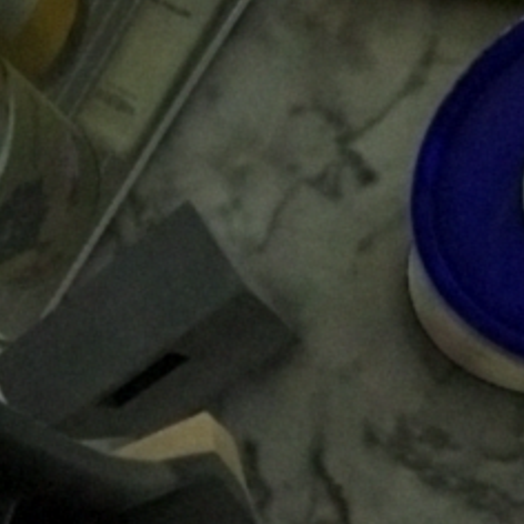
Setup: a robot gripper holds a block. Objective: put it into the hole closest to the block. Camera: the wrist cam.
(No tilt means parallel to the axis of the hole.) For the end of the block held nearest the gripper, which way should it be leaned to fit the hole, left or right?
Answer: right
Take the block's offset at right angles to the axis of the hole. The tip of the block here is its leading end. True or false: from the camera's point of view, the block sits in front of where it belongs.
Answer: True
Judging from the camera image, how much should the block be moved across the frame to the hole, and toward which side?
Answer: 2 mm toward the right
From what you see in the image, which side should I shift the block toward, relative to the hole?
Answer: The right
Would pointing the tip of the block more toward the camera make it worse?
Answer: No
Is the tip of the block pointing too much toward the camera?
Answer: No
